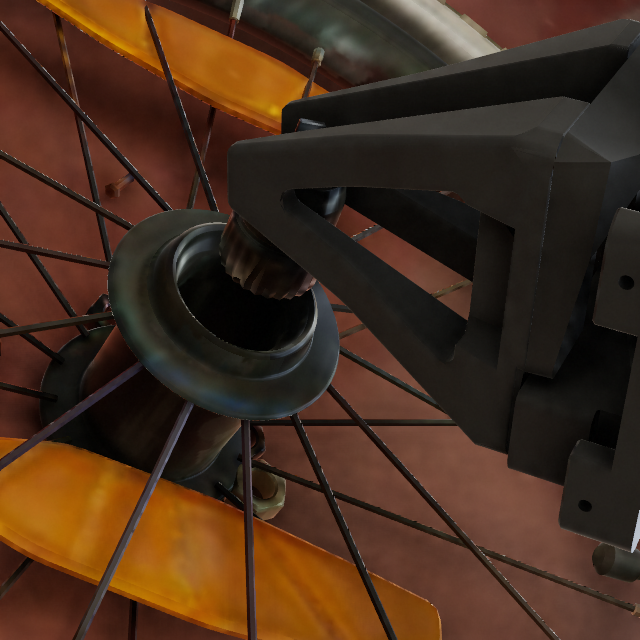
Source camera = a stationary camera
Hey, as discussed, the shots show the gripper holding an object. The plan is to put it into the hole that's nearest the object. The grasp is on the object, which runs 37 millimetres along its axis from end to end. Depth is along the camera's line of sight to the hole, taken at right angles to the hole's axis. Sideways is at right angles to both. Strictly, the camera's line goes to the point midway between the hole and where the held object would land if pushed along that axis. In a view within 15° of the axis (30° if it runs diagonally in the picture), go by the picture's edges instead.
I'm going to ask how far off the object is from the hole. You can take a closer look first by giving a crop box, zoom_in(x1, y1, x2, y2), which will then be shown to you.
zoom_in(140, 140, 390, 390)
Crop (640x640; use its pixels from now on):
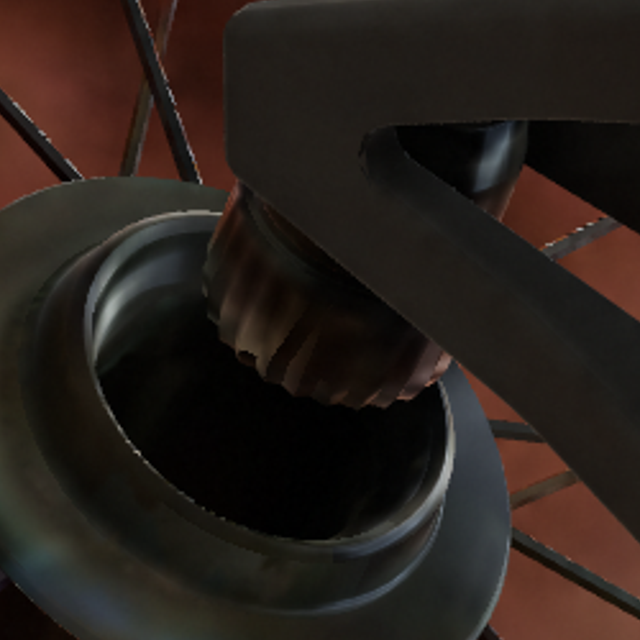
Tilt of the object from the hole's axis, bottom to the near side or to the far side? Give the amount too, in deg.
Near side, 4 degrees
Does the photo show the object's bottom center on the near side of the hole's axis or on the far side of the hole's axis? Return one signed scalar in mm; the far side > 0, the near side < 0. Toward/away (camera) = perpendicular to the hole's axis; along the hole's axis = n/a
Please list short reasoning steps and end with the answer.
Bottom at (321, 326), hole at (268, 377)
Gap along the axis ≈ 6.1 mm
Pushed straight in, it lands at (292, 364)
Its miss has a component of 24.2 px to the far side
Scale that way ≈ 7.81 px/mm
Offset = 24.2 / 7.81 = 3.1 mm
Answer: 3.1
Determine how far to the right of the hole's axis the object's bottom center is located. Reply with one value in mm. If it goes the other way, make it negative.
1.1
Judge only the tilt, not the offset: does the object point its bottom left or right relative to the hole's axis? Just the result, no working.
Right
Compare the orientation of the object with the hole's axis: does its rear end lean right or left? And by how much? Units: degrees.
Left, 11 degrees
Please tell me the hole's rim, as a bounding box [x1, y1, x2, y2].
[92, 224, 438, 536]
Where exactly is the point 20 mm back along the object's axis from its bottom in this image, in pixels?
(391, 158)
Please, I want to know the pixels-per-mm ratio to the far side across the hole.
7.9
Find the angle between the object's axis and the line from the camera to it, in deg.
51 degrees
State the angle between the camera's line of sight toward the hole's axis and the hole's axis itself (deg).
45 degrees
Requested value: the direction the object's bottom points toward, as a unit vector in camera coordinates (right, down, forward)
[-0.32, 0.69, 0.65]
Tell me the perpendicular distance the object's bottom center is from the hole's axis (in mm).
3.3 mm
